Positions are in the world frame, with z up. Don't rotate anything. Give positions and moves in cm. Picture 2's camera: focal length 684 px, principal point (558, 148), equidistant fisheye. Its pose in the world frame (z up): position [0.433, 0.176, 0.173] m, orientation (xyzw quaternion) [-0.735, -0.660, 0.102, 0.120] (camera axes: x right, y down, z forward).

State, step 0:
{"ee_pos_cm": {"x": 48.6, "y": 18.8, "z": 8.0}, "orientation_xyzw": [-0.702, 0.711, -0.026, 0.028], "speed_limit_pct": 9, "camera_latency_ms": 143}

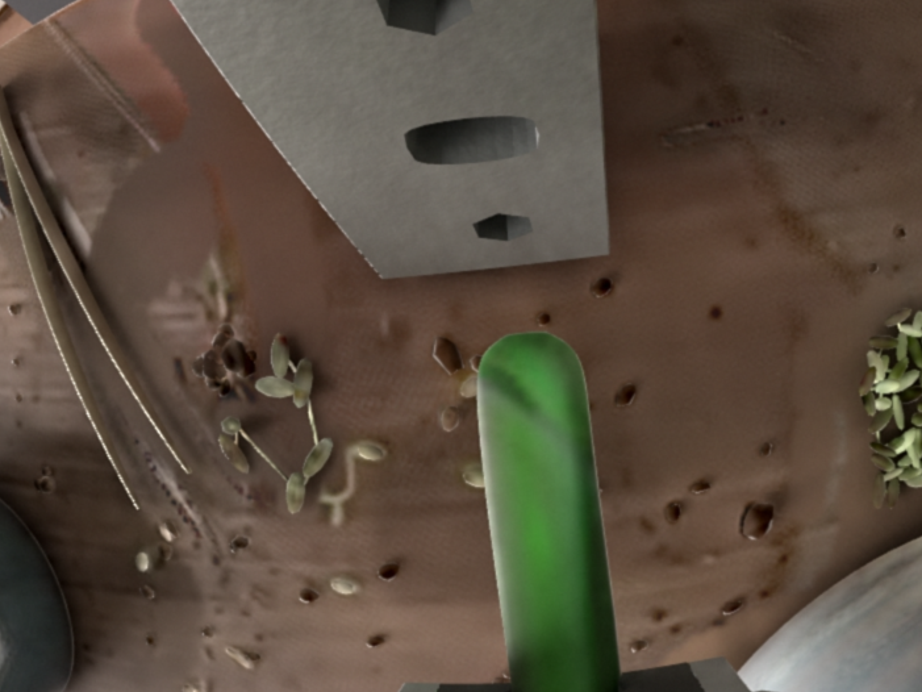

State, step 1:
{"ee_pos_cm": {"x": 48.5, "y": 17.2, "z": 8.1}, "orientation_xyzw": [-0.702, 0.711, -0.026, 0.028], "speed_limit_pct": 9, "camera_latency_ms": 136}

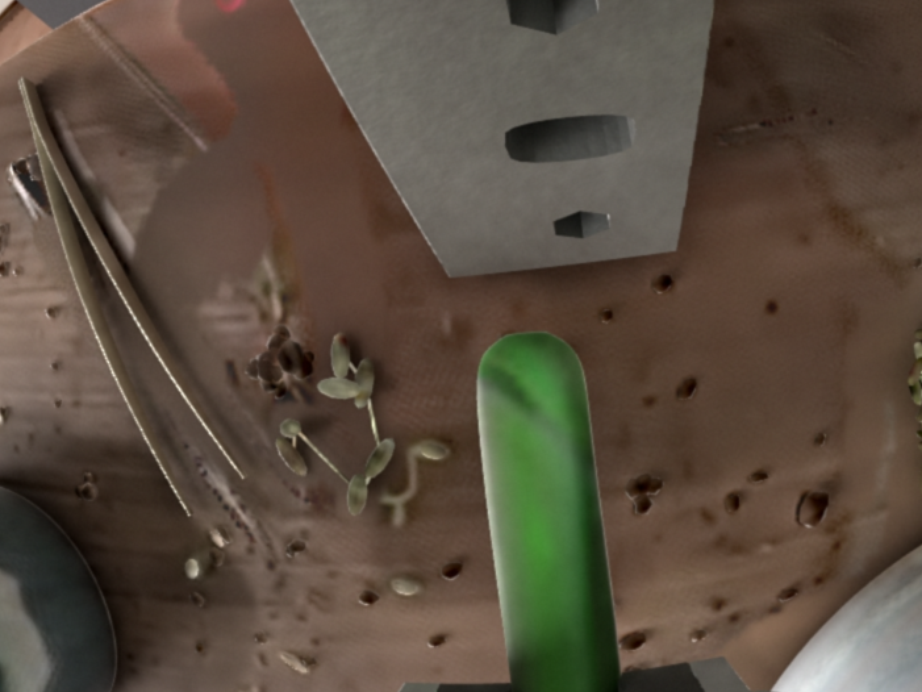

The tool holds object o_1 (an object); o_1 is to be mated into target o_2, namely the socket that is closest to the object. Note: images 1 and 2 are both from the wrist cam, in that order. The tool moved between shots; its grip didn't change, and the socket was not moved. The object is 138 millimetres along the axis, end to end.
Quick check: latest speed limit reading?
9%

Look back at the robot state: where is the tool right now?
{"x": 48.5, "y": 17.2, "z": 8.1}

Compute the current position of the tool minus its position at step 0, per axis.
{"x": -0.1, "y": -1.6, "z": 0.1}
